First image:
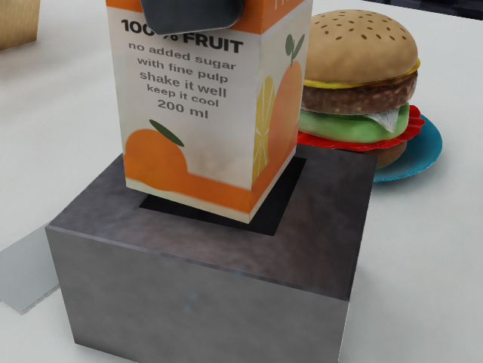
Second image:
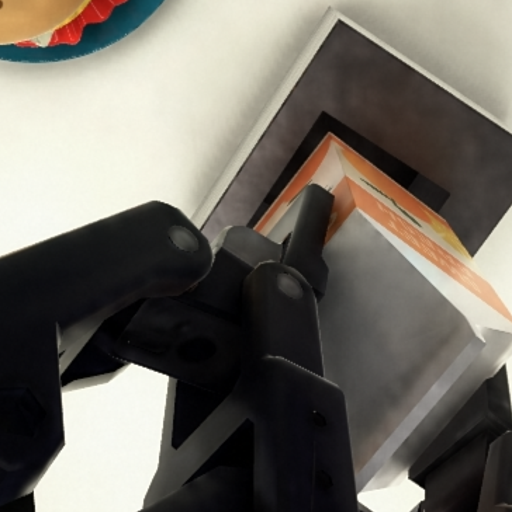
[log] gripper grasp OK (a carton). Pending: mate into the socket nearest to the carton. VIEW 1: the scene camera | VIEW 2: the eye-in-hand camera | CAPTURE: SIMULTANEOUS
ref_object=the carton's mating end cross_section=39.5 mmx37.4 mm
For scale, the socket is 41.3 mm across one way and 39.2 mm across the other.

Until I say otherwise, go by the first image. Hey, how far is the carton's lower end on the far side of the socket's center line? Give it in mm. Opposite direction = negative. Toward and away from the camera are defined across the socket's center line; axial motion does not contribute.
0
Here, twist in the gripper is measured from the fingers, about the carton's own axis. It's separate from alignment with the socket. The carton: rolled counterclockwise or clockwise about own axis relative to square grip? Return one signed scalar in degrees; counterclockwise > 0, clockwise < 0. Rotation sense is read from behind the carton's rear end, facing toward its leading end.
-1
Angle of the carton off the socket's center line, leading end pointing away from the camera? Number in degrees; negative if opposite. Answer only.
1
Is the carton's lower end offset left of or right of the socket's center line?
left
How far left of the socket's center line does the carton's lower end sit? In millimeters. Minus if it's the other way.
4
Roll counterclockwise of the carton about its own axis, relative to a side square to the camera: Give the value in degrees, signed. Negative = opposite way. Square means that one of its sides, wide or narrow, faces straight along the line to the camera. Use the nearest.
-24
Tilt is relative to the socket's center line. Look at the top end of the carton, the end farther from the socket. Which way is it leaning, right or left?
Right
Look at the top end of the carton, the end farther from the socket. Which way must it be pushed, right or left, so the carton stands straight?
Left
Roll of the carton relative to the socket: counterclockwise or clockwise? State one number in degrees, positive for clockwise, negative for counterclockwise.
5
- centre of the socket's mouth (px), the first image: [229, 181]
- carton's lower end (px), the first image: [216, 168]
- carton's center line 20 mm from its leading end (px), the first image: [218, 107]
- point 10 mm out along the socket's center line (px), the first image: [229, 152]
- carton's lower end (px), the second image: [344, 231]
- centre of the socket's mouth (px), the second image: [346, 212]
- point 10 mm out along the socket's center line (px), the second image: [349, 224]
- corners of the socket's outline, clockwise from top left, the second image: [322, 110], [452, 193], [369, 309], [241, 231]
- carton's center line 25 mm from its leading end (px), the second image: [353, 260]
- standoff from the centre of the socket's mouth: 4 mm
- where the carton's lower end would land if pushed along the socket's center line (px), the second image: [343, 225]
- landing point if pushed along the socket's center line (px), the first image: [216, 181]
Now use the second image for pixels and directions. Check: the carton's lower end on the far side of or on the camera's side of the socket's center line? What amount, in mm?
3 mm to the far side
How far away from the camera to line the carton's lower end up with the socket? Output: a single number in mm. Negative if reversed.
-3
